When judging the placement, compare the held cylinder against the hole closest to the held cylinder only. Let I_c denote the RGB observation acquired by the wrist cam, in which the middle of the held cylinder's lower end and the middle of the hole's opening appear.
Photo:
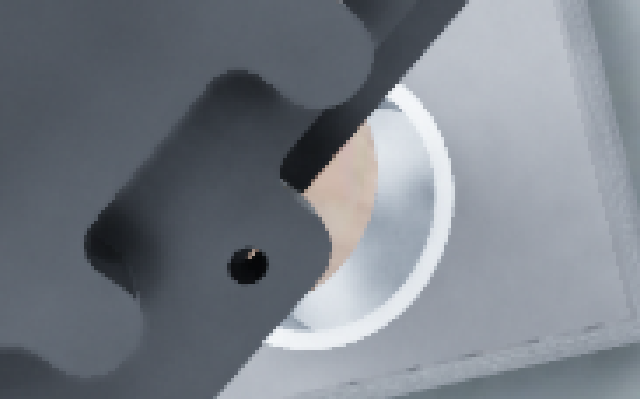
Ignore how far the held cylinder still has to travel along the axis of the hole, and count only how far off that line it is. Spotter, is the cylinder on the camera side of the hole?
No
